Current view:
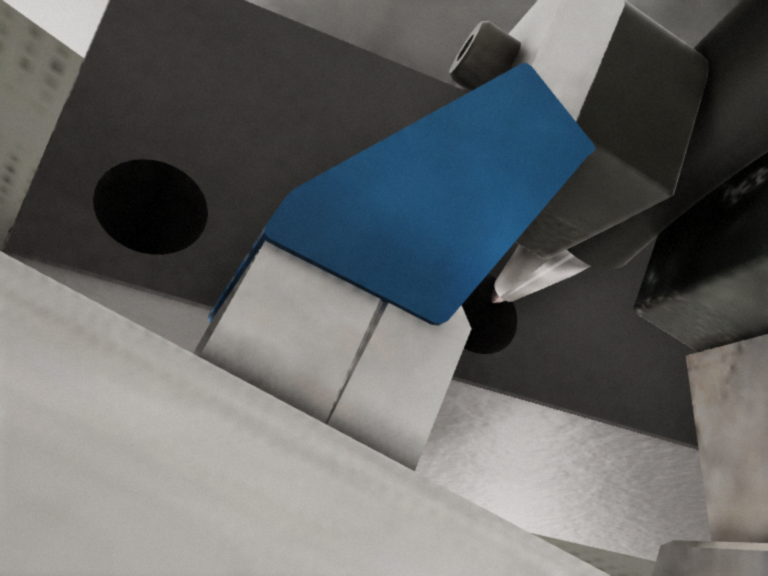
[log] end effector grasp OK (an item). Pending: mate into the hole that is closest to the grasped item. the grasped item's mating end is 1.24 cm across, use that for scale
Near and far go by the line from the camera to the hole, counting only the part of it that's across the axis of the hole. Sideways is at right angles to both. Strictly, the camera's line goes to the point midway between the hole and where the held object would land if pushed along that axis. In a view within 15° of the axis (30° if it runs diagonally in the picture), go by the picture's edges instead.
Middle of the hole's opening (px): (475, 308)
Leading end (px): (492, 300)
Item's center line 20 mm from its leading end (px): (593, 216)
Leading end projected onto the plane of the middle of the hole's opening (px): (465, 323)
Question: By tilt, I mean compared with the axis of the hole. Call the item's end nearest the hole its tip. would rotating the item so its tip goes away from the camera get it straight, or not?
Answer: yes
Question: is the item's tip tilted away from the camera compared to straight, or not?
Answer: no
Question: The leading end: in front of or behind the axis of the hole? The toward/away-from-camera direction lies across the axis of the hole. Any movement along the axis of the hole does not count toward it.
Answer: In front
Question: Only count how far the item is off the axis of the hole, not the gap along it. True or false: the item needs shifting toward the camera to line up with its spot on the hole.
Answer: False
